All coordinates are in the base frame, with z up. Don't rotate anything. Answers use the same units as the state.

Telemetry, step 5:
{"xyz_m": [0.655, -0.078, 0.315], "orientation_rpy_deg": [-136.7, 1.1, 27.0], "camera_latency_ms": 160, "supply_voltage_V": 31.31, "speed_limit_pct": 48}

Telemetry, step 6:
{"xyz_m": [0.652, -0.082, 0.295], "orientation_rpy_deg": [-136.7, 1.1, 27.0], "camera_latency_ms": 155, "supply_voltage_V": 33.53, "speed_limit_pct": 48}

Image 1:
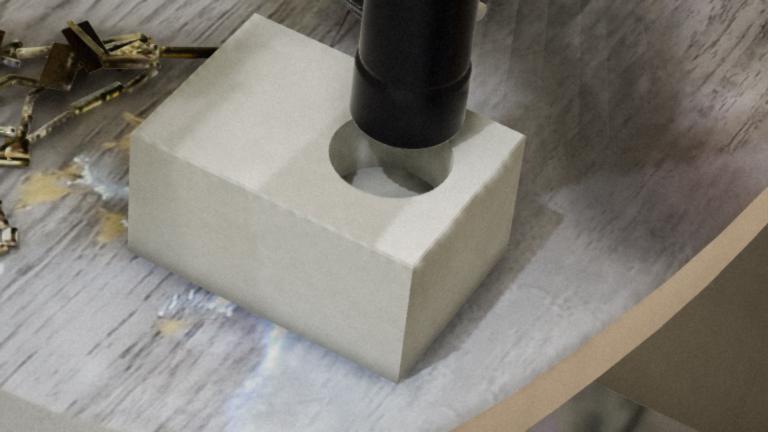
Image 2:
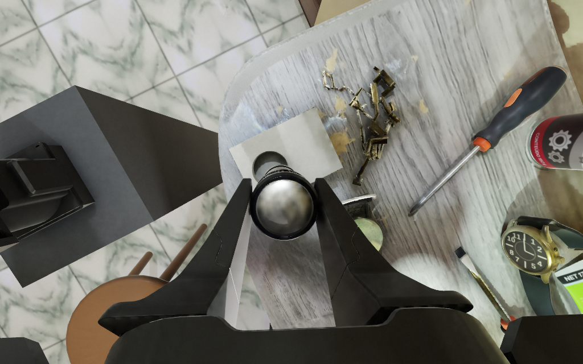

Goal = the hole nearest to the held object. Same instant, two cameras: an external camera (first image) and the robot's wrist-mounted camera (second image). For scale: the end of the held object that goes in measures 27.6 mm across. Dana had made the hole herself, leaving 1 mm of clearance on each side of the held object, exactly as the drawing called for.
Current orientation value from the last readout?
[-136.7, 1.1, 27.0]

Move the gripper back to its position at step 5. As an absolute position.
[0.655, -0.078, 0.315]

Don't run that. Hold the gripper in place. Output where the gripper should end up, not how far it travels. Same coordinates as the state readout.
[0.652, -0.082, 0.295]
